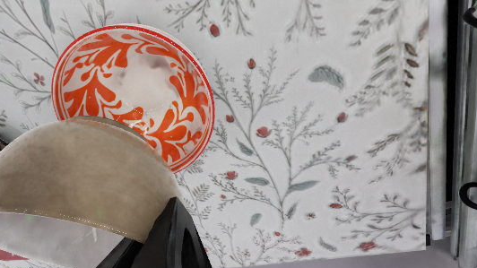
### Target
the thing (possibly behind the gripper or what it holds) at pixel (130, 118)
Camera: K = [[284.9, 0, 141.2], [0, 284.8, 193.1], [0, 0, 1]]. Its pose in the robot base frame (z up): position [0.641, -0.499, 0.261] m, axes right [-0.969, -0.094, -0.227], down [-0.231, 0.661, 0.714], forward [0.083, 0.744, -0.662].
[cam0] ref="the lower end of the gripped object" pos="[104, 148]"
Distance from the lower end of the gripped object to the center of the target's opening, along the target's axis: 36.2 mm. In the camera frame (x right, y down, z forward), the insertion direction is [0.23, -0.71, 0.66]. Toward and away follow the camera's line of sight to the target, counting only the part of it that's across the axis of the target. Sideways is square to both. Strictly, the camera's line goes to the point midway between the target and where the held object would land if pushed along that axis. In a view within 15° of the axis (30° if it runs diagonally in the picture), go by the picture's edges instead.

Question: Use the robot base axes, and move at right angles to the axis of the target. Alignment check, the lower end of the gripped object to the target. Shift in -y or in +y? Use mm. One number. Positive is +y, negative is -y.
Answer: -0.1

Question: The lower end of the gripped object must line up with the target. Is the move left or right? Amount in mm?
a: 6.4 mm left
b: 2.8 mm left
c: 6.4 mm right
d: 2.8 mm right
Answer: c

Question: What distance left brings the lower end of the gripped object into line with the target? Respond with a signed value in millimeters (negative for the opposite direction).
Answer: -6.4

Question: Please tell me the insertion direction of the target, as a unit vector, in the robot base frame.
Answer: [0.00, 0.00, -1.00]

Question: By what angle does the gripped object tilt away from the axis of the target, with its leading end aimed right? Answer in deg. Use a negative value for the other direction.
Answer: -10

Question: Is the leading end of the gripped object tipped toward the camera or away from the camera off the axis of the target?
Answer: toward

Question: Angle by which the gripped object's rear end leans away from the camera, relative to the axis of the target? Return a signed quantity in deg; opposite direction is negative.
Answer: +15

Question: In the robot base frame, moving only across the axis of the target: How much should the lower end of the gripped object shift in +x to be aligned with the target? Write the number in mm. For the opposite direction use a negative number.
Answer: -6.8

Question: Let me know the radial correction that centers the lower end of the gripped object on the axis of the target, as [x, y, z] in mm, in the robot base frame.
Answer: [-6.8, -0.1, 0.0]
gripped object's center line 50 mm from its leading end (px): [83, 226]
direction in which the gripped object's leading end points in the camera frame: [0.16, -0.90, 0.41]
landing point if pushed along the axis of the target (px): [120, 116]
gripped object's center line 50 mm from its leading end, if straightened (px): [72, 210]
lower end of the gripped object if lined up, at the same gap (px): [114, 151]
